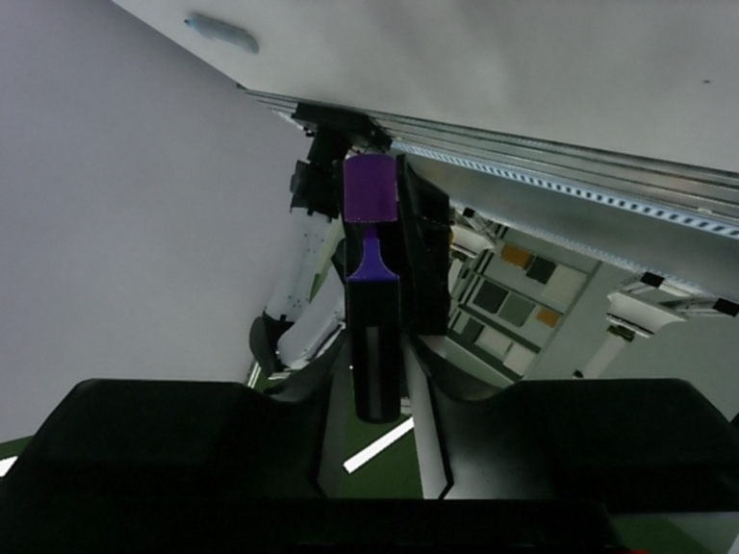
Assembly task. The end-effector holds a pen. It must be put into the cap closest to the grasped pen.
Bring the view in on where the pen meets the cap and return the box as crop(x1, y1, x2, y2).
crop(310, 190, 420, 300)
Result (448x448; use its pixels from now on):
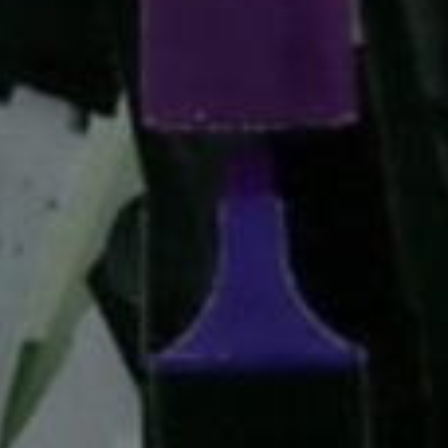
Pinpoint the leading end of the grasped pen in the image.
[249, 147]
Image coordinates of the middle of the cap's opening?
[249, 121]
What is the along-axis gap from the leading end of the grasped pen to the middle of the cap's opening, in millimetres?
3.3
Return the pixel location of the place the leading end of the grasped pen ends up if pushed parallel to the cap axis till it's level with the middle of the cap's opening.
[249, 121]
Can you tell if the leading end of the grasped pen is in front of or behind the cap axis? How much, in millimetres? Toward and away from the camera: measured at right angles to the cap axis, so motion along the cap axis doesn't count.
Hard to tell from this view: probably between 3.0 mm in front and 15.0 mm behind. A closer look or another angle would help.
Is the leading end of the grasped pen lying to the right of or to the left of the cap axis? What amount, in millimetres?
0.0 mm
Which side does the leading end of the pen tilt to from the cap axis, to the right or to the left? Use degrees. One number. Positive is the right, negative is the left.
-1
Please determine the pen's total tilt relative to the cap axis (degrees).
3
